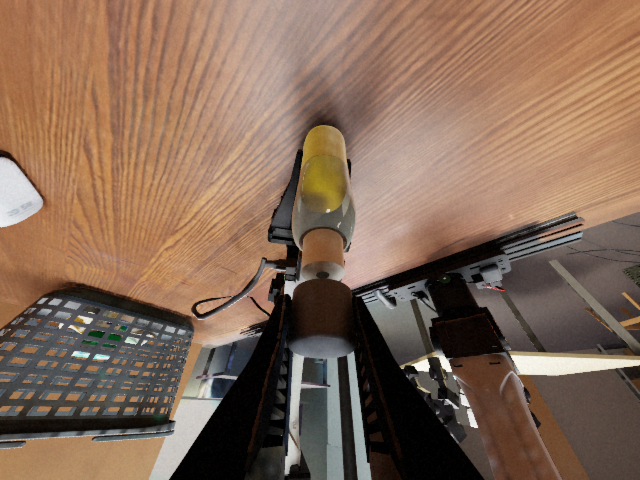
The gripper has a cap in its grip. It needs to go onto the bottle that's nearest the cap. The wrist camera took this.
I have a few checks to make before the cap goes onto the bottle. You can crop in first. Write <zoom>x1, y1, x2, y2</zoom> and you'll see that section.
<zoom>260, 210, 390, 340</zoom>
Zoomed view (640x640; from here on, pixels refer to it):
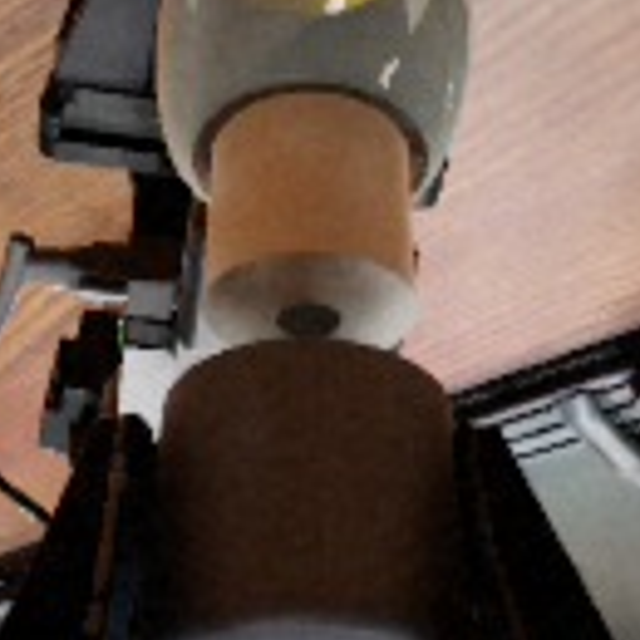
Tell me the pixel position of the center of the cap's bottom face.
(307, 422)
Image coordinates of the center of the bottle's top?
(309, 320)
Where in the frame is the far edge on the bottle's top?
(308, 372)
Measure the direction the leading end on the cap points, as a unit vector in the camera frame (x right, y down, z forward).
[0.01, -0.69, 0.73]
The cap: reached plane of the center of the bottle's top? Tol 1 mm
No
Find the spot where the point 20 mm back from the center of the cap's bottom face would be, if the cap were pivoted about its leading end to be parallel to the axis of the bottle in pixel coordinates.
(305, 617)
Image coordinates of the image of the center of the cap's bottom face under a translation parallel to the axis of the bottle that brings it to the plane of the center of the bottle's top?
(308, 317)
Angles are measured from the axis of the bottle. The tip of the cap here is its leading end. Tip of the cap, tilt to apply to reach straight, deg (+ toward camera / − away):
5°
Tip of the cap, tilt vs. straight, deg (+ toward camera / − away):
-5°
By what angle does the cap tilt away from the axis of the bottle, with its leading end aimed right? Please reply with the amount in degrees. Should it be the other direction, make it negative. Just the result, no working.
0
